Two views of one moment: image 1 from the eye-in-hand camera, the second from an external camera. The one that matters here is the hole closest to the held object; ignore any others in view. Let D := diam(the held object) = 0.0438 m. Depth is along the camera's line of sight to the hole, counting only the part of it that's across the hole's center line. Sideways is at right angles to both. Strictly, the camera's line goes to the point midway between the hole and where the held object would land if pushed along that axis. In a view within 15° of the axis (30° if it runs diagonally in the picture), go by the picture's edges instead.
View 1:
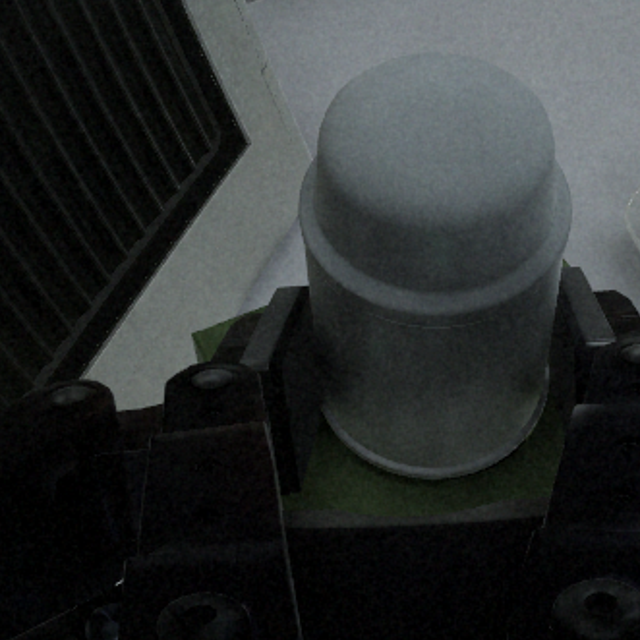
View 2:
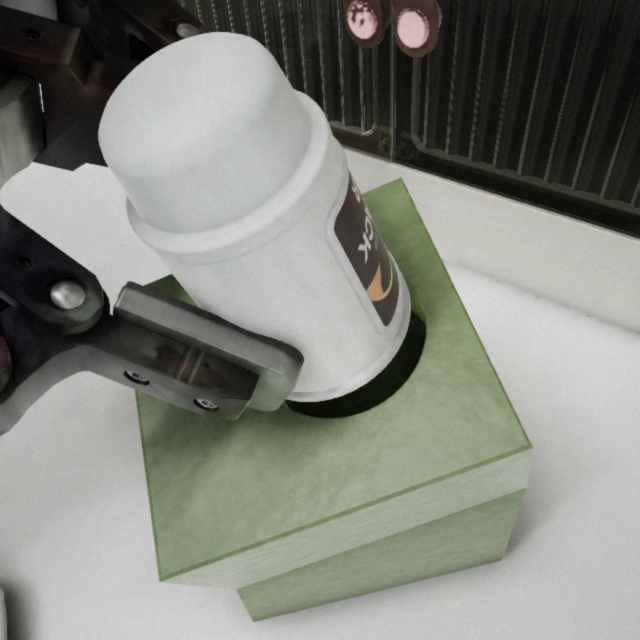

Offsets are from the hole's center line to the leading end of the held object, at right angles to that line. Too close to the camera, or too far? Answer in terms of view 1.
Too close.

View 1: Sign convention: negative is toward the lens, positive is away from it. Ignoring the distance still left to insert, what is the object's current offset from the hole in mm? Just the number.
-2.2

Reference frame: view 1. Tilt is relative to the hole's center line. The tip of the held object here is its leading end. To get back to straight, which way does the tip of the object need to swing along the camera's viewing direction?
Toward the camera

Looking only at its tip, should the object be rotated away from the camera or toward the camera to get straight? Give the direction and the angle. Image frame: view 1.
Toward the camera, 6°

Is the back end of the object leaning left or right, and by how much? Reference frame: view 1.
Left, 3°
